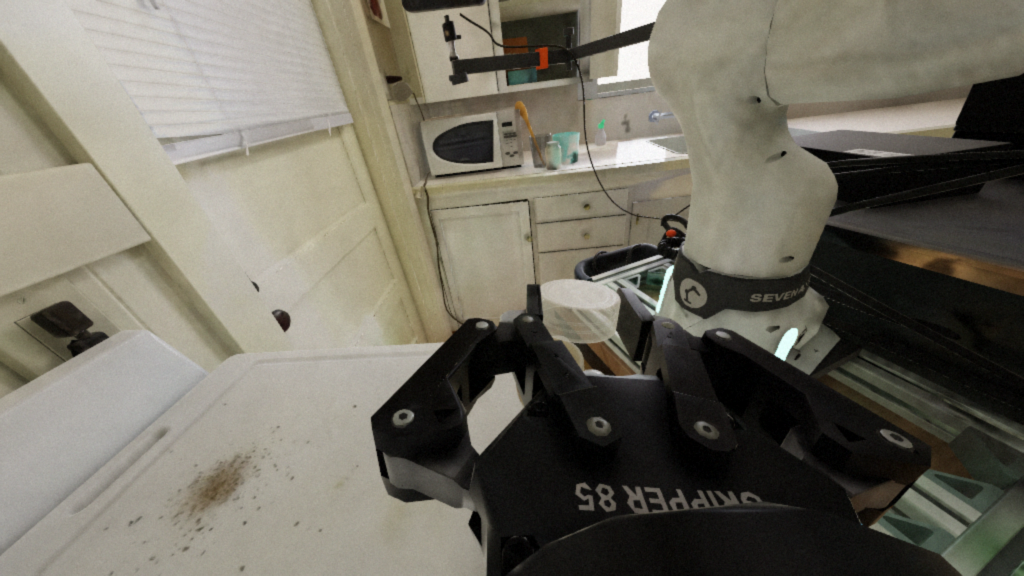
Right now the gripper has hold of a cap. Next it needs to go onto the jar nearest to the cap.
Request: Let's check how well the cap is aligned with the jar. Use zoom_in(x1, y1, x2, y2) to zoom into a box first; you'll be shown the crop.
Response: zoom_in(480, 230, 690, 440)
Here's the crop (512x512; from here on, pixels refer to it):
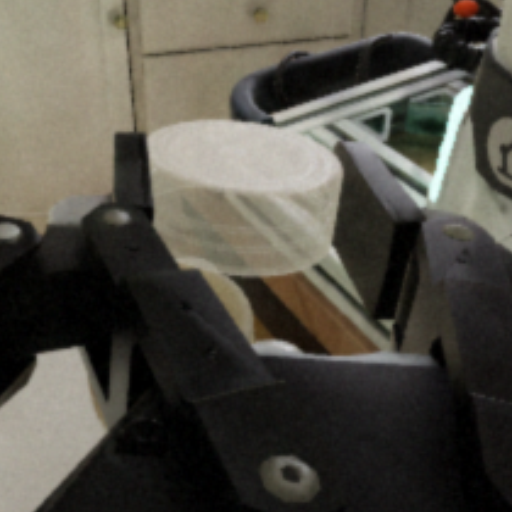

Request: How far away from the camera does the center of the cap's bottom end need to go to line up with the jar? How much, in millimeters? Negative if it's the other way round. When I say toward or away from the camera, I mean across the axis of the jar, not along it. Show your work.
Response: Bottom at (231, 225), jar at (169, 314)
Gap along the axis ≈ 22.3 mm
Pushed straight on, it lands at (232, 296)
Its miss has a component of 16.3 px farther from the camera
Scale that way ≈ 2.98 px/mm
Offset = 16.3 / 2.98 = 5.5 mm
Answer: -5.5

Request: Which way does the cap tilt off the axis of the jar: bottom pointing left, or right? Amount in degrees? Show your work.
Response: Bottom at (231, 225)
10 mm back along its center line: (235, 185)
If it were straight, that would be at (230, 190)
The difference has a component of 6.3 px right
At about 4.58 px/mm, that's 6.3 / 4.58 = 1.4 mm
Its rear end leans asin(1.4 / 10) = 8° that way, so its bottom points left
Answer: Left, 8 degrees

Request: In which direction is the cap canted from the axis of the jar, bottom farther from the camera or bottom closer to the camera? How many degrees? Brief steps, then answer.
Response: If it were straight, the cap would be seen about 51° from end-on
It's seen about 63° from end-on
Its rear end leans 63 - 51 = 12° farther from the camera, so its bottom points closer to the camera
Answer: Closer, 12 degrees

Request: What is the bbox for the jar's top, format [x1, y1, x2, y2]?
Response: [89, 259, 253, 379]

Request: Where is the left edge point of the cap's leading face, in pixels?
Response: (135, 217)

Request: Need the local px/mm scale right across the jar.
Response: 4.2

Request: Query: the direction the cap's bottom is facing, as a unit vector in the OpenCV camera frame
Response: [-0.03, 0.93, 0.36]
